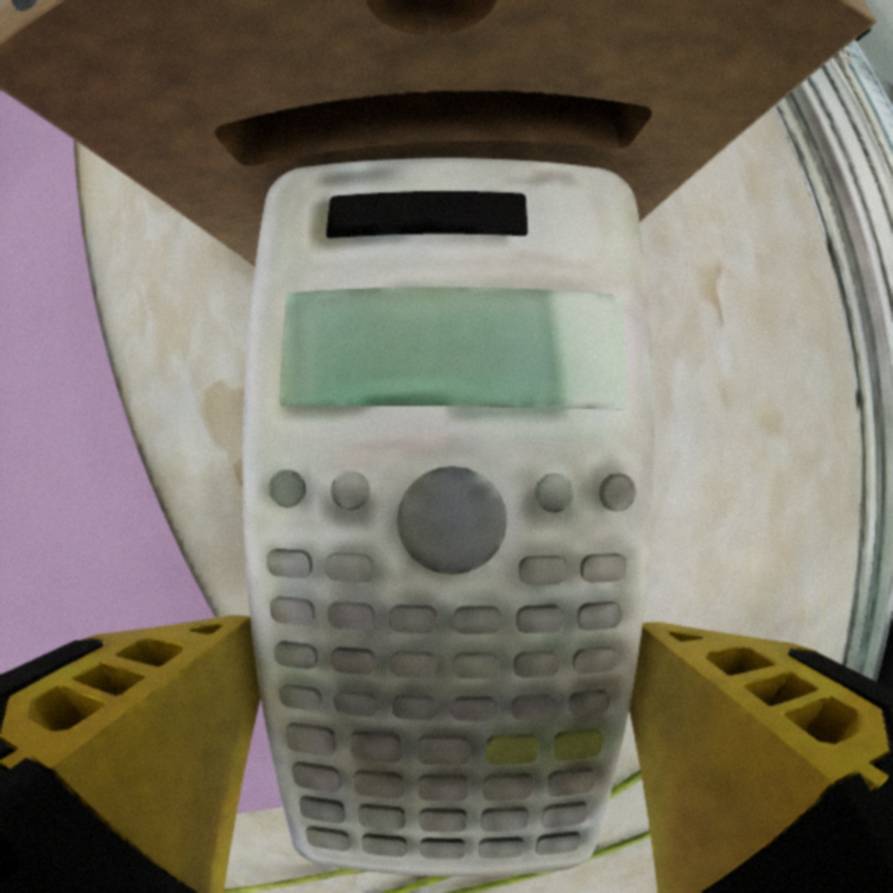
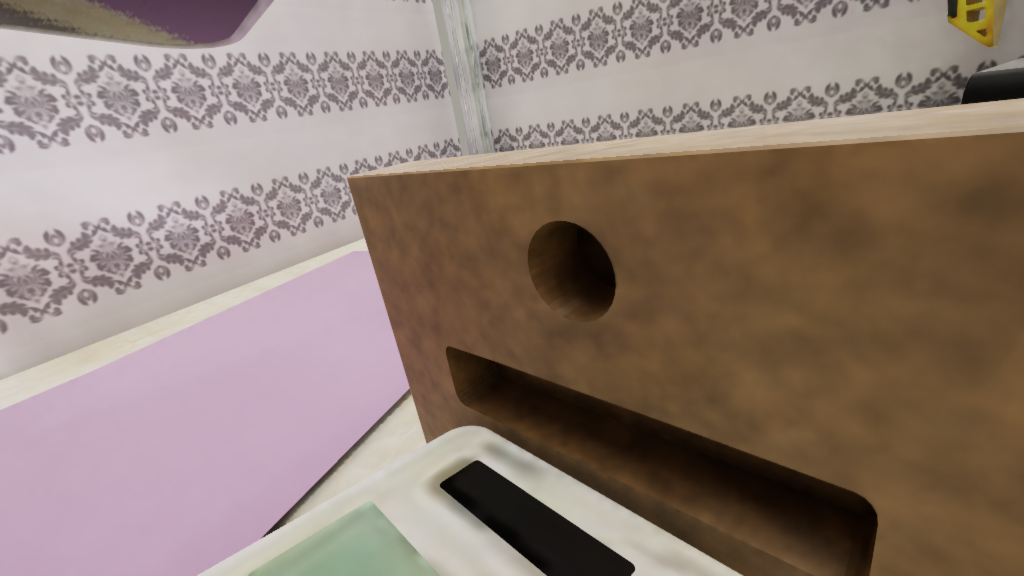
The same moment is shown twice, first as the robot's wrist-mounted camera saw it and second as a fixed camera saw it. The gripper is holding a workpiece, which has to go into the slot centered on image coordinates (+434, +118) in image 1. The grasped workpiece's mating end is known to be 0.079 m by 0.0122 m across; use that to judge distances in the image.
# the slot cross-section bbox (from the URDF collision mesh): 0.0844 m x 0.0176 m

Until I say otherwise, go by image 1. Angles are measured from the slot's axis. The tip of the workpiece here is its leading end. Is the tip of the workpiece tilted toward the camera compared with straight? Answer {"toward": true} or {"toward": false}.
{"toward": false}

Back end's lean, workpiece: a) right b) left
b

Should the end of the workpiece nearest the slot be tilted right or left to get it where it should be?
left

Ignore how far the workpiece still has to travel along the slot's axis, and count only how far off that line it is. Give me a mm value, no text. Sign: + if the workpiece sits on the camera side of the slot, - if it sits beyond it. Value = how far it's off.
-14.4

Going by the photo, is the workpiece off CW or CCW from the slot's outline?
It's off 2° CCW.

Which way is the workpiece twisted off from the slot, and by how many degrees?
Counterclockwise, 2°

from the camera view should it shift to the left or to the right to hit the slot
to the left
